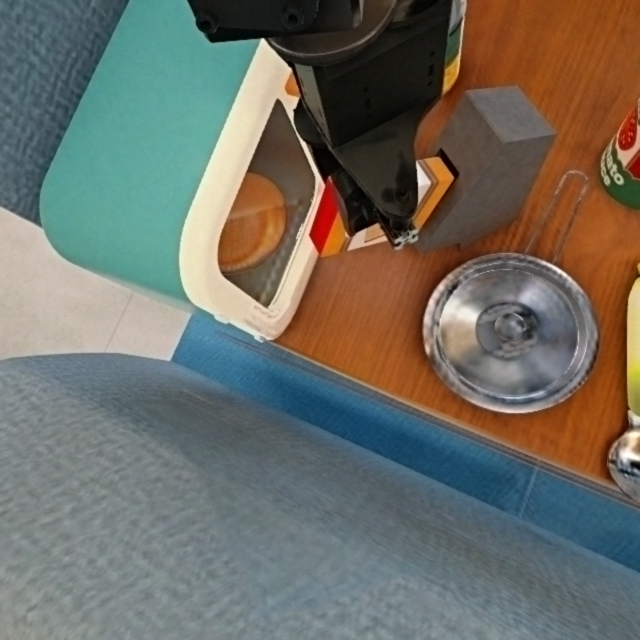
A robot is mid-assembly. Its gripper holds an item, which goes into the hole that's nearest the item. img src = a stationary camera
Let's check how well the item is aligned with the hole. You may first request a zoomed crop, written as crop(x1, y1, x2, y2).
crop(230, 40, 460, 270)
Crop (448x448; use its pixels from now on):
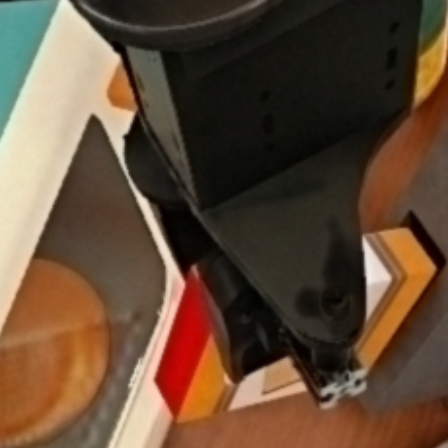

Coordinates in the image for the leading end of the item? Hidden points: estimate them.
[387, 305]

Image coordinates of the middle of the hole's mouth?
[387, 297]

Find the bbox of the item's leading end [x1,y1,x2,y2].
[342, 224, 440, 375]

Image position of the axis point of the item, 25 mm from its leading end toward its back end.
[322, 319]

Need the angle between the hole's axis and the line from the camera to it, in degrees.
49.3

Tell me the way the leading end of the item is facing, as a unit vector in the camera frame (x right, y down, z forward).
[0.88, -0.28, 0.38]

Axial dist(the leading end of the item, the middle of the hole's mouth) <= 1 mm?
yes

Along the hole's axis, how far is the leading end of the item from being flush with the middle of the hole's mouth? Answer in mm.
0 mm

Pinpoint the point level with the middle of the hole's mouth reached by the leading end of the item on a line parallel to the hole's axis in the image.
[388, 305]

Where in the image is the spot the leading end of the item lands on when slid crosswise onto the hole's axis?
[386, 297]

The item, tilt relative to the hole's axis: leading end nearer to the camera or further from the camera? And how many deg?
0.6° nearer

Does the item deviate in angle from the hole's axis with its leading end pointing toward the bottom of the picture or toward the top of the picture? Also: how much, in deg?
0.2° up

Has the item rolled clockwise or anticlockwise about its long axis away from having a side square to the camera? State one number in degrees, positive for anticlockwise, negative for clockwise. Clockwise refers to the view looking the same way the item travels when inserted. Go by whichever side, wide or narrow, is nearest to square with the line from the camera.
+35.1

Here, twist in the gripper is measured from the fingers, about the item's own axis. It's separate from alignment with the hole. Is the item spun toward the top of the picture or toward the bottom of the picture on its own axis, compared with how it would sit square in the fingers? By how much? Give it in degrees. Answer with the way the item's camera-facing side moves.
0.8° up

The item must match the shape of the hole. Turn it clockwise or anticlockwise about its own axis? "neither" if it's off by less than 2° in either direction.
neither

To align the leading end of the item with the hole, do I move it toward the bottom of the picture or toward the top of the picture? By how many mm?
2 mm up

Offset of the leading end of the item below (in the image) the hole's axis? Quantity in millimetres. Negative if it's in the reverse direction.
+2

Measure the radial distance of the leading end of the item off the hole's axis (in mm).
2
